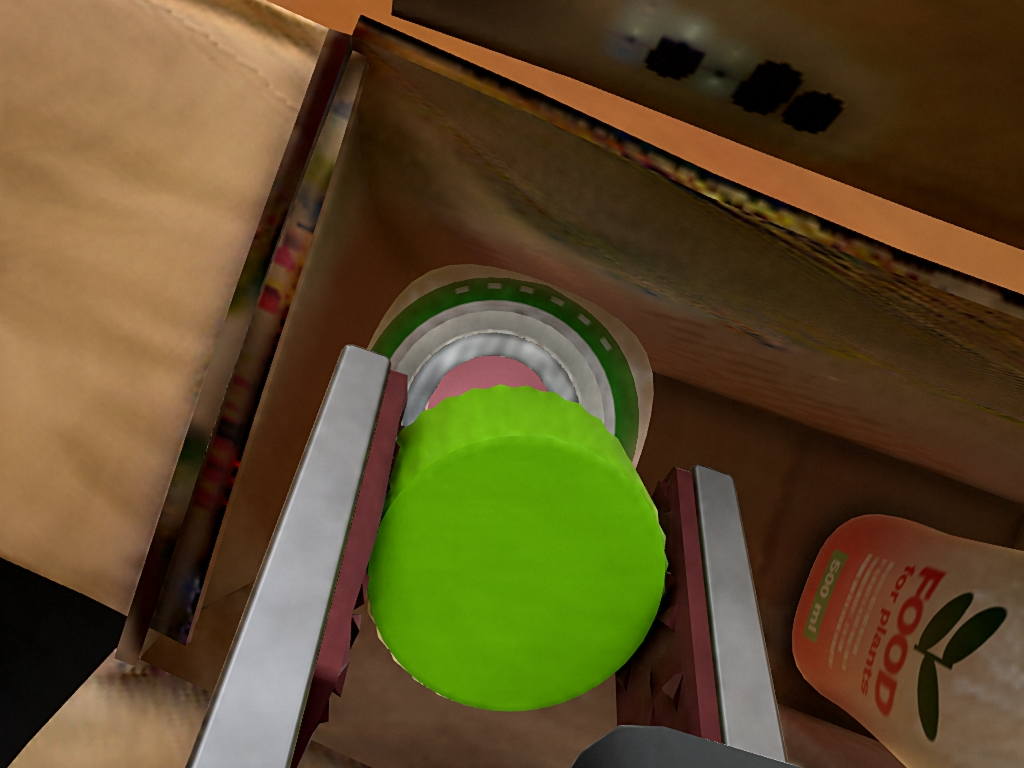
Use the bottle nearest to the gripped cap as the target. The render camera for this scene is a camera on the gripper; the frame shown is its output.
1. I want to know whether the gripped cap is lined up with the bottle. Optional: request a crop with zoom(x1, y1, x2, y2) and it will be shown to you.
zoom(240, 158, 850, 768)
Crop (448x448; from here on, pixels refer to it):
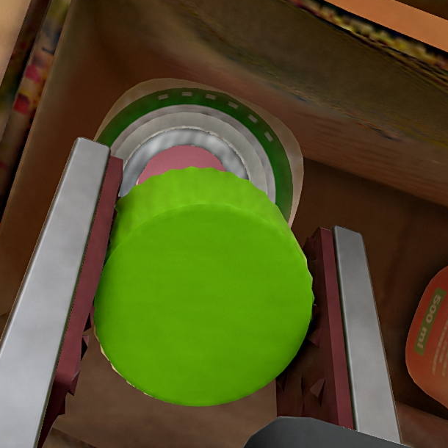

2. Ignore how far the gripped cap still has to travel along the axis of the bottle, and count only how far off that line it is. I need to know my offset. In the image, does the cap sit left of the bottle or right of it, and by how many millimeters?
Right of it, 1.9 mm

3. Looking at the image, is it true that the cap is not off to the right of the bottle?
No

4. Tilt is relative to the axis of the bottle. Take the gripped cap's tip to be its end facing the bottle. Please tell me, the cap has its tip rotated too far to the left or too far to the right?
Too far to the left.

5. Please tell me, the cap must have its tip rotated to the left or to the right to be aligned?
To the right.

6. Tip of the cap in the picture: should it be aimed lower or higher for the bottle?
lower

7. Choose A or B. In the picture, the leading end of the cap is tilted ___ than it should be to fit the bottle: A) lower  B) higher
B

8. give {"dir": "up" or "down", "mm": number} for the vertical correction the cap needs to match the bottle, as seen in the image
{"dir": "up", "mm": 10.9}
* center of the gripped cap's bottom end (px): (194, 264)
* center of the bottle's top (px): (185, 193)
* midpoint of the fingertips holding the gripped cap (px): (203, 227)
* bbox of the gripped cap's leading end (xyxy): [92, 166, 293, 356]
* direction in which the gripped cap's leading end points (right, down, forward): [-0.09, -0.25, 0.96]
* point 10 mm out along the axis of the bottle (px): (184, 193)
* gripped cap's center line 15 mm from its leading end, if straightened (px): (193, 275)
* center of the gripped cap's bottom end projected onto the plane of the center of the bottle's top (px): (194, 250)
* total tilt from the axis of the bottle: 17°
